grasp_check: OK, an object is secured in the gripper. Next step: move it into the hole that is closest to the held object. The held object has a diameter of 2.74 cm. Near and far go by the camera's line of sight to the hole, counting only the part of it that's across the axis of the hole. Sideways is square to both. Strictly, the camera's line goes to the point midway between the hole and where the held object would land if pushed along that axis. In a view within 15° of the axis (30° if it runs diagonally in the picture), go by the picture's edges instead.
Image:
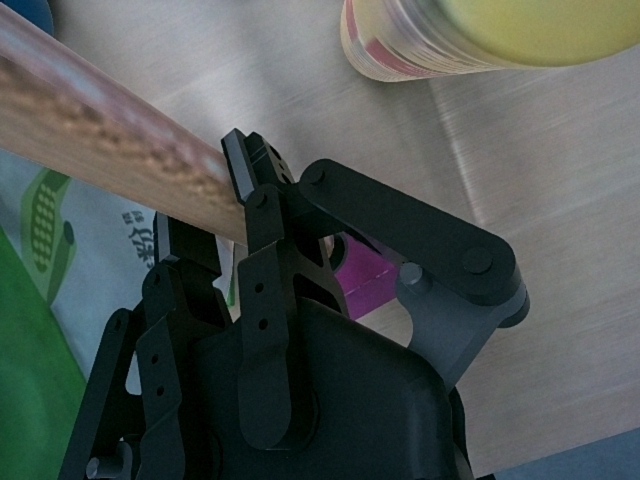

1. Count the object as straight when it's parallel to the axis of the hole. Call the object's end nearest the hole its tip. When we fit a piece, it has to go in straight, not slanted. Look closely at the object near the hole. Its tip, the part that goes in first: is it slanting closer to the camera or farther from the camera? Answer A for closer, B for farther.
B
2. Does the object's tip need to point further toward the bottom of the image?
Yes
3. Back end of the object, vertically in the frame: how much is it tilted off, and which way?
7°, down
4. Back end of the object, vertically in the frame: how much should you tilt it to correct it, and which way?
7°, up
